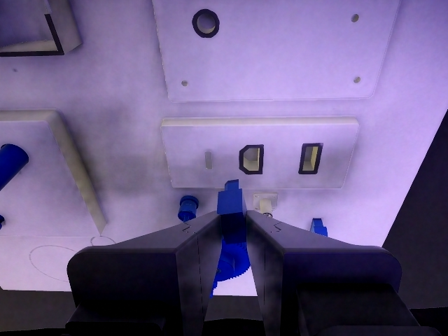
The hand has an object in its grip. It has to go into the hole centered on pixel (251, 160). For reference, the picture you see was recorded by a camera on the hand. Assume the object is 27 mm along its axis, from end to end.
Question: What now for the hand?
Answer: Shift the object 0.0102 m to the right and 0.0032 m further from the camera. Then guide it straight in.

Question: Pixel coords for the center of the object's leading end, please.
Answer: (234, 191)

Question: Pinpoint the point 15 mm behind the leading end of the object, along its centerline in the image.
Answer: (234, 211)

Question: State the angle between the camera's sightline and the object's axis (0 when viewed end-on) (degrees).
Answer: 41

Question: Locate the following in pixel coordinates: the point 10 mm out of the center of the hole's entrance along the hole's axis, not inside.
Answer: (251, 169)

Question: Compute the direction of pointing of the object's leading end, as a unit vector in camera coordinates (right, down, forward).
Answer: [0.03, -0.59, 0.80]

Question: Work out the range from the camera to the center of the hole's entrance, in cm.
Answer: 18.6 cm

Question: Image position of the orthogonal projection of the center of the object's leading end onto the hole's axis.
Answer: (252, 195)

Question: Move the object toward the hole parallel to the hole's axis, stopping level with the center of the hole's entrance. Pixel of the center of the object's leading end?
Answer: (235, 156)
